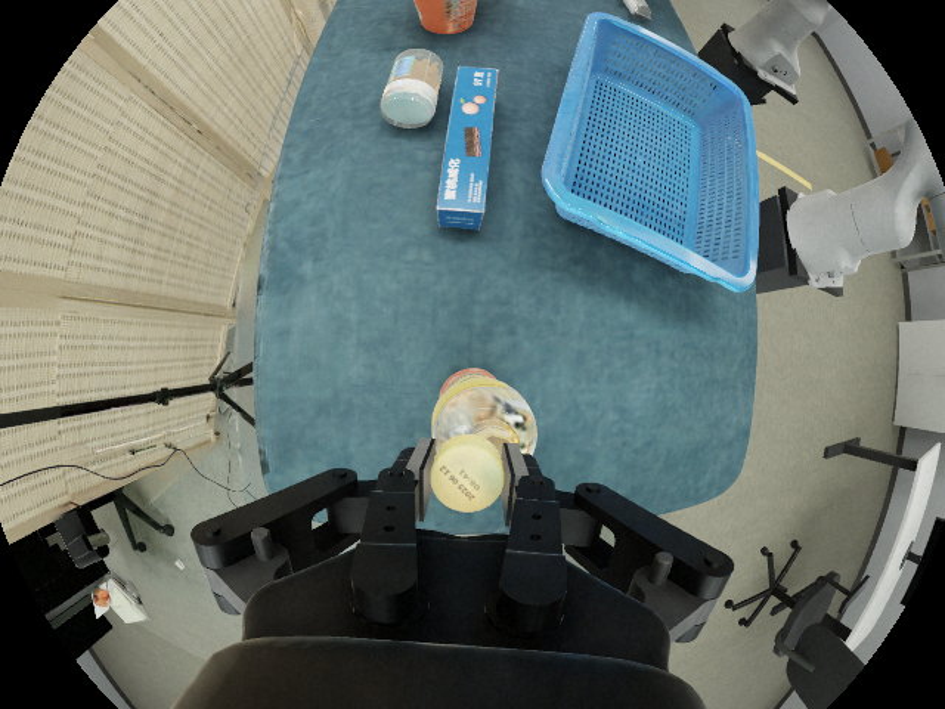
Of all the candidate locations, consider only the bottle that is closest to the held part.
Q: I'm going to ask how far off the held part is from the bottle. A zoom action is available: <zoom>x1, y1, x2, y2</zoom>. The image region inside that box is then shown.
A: <zoom>380, 380, 540, 540</zoom>
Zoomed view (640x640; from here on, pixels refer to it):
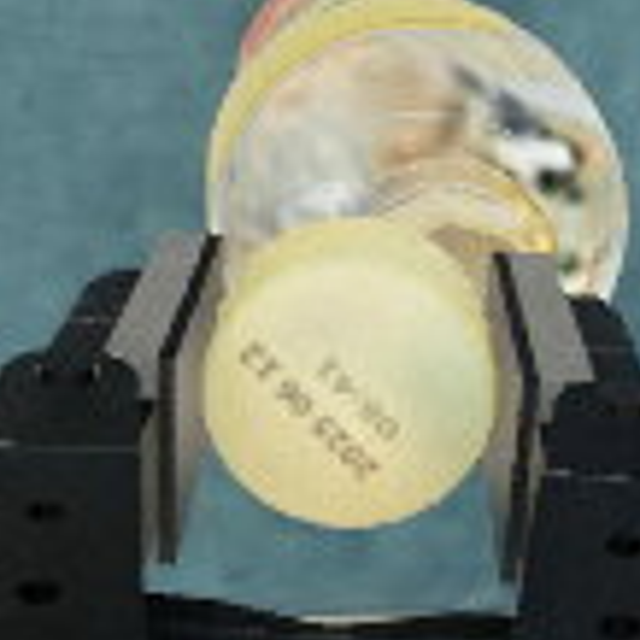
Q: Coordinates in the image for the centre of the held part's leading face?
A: (351, 348)
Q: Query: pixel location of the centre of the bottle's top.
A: (454, 309)
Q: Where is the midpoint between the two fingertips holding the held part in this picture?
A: (351, 344)
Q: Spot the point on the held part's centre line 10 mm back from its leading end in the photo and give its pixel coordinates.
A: (349, 378)
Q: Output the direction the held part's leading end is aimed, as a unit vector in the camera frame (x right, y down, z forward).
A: [0.01, 0.00, 1.00]
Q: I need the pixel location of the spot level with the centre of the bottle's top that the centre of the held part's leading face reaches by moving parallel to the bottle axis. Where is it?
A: (346, 306)
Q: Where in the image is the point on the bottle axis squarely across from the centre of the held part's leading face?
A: (470, 351)
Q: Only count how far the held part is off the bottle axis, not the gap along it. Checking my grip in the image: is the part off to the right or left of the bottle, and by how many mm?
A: Left, 12.8 mm
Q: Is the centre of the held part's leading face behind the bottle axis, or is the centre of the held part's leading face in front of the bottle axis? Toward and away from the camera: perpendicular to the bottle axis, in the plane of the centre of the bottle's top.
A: in front
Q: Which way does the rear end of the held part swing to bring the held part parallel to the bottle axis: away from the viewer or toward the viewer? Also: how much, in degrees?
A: 1 degree away
